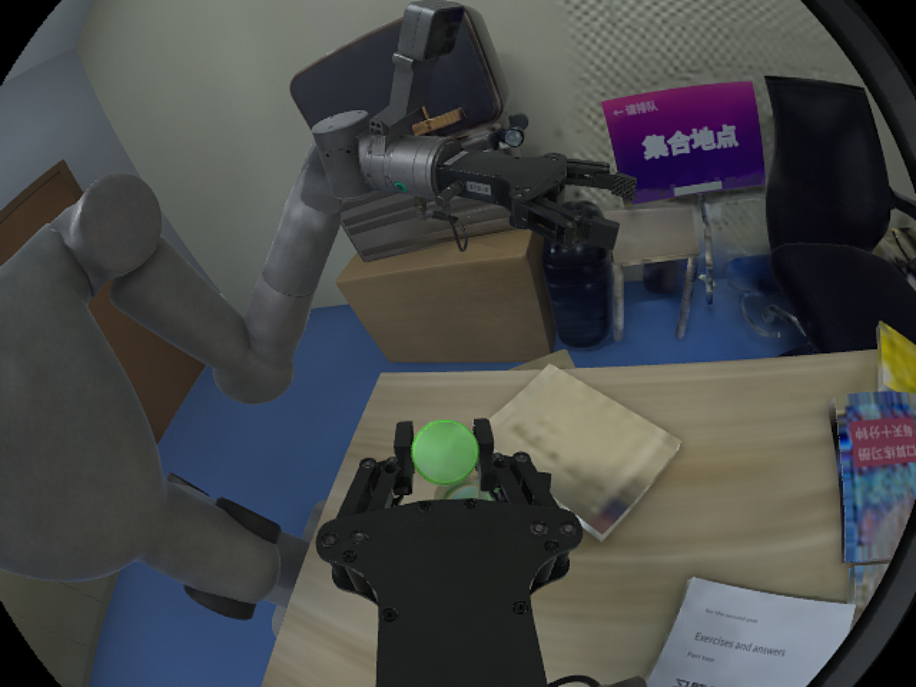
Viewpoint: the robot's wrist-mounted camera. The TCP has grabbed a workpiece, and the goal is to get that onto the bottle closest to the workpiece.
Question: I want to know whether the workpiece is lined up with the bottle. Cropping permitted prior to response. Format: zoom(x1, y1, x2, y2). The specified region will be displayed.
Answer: zoom(360, 360, 540, 540)
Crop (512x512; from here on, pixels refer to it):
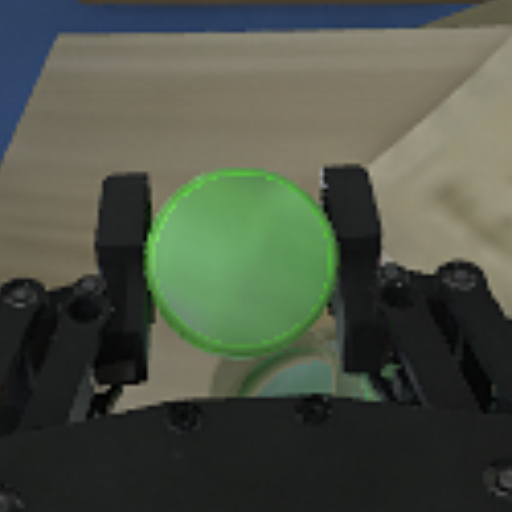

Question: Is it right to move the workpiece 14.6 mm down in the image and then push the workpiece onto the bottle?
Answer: No. Tilt the workpiece's back end 20° left and 21° up in the image, pivoting on its leading end. Then make that move, and push it straight on.

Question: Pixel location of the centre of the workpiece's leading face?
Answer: [239, 270]

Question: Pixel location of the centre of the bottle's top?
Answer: [272, 385]

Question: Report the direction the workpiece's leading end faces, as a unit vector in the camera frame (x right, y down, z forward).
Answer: [-0.03, 0.41, 0.91]

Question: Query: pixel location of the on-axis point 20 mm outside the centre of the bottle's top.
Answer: [230, 343]

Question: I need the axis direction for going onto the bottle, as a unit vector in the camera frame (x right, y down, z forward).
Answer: [0.33, 0.67, 0.67]

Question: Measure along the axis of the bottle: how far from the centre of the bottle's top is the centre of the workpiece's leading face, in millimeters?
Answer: 17.4 mm

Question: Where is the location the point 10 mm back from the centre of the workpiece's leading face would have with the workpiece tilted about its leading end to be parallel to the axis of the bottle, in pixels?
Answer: [217, 243]

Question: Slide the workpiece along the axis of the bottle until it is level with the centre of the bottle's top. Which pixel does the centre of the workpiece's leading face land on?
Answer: [274, 311]
